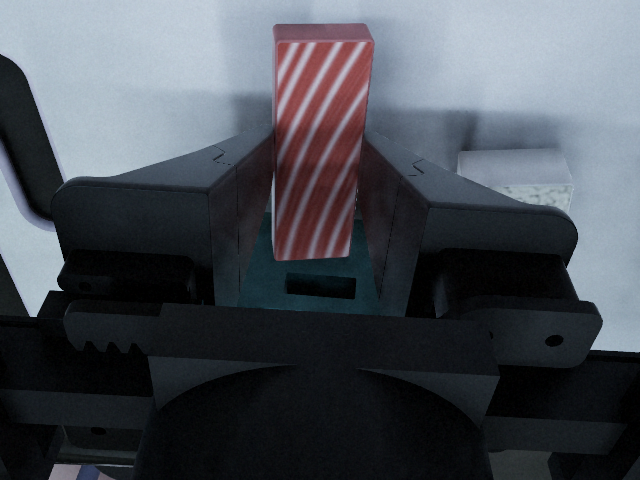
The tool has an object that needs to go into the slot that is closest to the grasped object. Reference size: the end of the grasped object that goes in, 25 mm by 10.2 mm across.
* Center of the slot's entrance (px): (320, 285)
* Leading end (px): (310, 249)
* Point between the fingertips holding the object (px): (323, 139)
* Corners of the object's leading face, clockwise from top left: (271, 241), (345, 237), (350, 257), (274, 262)
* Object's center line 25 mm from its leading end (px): (314, 189)
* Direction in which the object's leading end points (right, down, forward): [-0.05, 0.74, 0.67]
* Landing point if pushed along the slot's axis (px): (309, 296)
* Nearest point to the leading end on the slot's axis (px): (322, 238)
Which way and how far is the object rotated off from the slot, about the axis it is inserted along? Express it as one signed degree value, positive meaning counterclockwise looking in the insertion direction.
+12.7°
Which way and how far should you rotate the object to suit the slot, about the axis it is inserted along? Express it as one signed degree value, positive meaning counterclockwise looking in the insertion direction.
-12.7°
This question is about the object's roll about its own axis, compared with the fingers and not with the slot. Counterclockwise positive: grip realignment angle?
-9.1°
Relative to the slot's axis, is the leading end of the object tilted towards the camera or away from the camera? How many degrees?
0.9 degrees away
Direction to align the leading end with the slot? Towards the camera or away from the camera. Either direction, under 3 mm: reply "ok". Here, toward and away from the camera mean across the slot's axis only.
Away
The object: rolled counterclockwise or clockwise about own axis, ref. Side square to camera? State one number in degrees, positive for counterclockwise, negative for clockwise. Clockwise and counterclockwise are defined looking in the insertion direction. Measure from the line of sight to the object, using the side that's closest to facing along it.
9.5
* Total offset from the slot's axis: 7 mm
